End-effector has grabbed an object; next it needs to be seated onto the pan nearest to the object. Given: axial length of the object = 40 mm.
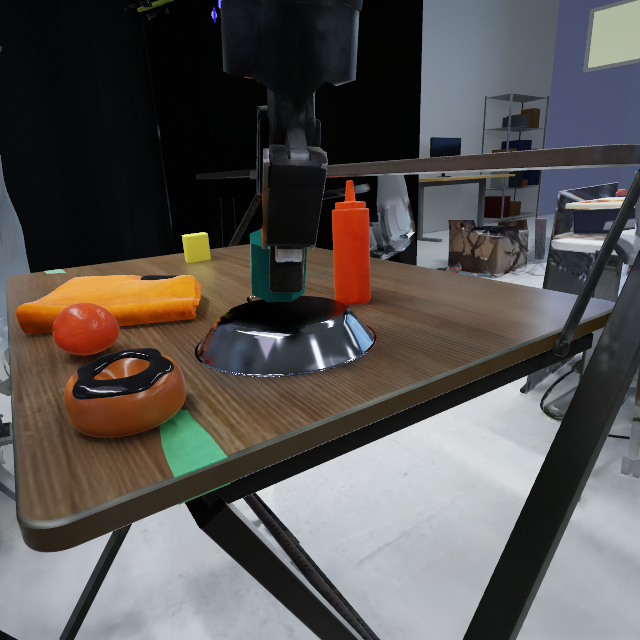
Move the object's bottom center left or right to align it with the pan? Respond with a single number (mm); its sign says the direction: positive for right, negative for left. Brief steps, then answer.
Bottom at [277, 289], pan at [285, 310]
Gap along the axis ≈ 17.8 mm
Pushed straight on, it lands at [279, 312]
Its miss has a component of 6.6 px left
Scale that way ≈ 1.36 px/mm
Offset = 6.6 / 1.36 = 4.9 mm
Answer: +4.9
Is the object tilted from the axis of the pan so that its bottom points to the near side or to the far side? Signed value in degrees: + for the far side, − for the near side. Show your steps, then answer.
If it were straight, the object would be seen about 77° from end-on
It's seen about 61° from end-on
Its top leans 77 - 61 = 16° to the near side, so its bottom points to the far side
Answer: +16
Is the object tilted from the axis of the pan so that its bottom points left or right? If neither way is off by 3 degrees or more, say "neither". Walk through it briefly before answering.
Bottom at [277, 289]
10 mm back along its center line: [277, 276]
If it were straight, that would be at [276, 275]
The difference has a component of 1.2 px right
At about 1.41 px/mm, that's 1.2 / 1.41 = 0.9 mm
Its top leans asin(0.9 / 10) = 5° that way, so its bottom points left
Answer: left
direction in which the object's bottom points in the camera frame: [-0.07, 0.84, 0.54]
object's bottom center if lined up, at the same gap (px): [284, 286]
